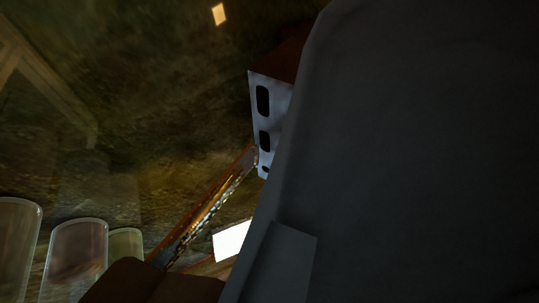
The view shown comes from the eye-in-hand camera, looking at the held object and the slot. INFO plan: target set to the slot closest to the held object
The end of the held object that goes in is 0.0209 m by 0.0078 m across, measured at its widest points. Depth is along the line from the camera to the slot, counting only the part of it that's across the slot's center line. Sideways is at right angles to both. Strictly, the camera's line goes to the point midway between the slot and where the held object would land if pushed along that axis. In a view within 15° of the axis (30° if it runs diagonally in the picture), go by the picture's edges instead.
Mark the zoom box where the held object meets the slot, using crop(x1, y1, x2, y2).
crop(150, 80, 310, 240)
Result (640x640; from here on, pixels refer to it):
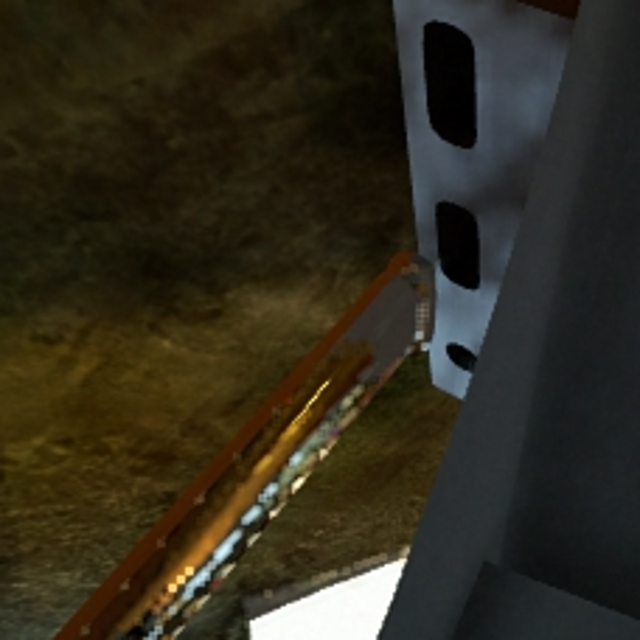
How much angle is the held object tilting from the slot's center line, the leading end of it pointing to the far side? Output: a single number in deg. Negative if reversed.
14
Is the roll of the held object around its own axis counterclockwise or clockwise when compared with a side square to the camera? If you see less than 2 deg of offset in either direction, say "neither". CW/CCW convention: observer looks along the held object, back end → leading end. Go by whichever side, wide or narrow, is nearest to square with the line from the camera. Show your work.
Across its leading end, its midline runs from [401, 285] to [439, 298]
Square to the camera, that would run from [404, 278] to [436, 306]
So it's rolled about 30° counterclockwise
=> Counterclockwise
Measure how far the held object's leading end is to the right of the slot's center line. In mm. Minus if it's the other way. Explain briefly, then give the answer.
Leading end at [420, 292], slot at [457, 247]
Gap along the axis ≈ 12.5 mm
Pushed straight in, it lands at [459, 247]
Its miss has a component of 0.9 px right
Scale that way ≈ 5.45 px/mm
Offset = 0.9 / 5.45 = 0.2 mm
=> 0.2
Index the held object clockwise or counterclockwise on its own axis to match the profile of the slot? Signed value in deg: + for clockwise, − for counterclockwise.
2
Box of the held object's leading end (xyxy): [401, 249, 440, 333]
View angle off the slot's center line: 57 deg
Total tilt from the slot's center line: 14 deg
